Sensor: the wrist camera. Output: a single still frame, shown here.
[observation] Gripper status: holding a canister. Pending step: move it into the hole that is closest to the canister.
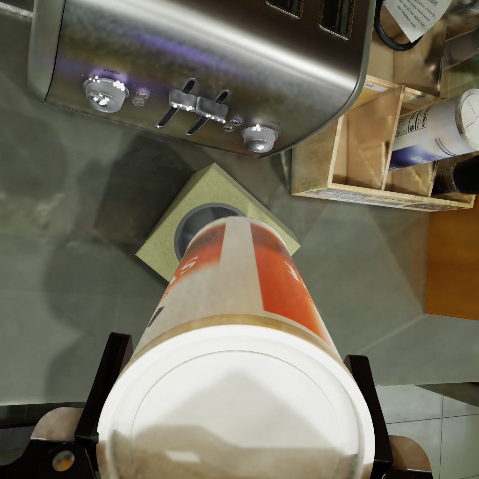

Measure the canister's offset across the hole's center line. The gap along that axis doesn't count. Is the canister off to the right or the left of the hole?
It's off to the right.
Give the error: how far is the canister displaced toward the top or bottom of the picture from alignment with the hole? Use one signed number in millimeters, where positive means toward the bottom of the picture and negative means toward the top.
-17 mm
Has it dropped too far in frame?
No
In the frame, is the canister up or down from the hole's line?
It's up from the line in the frame.
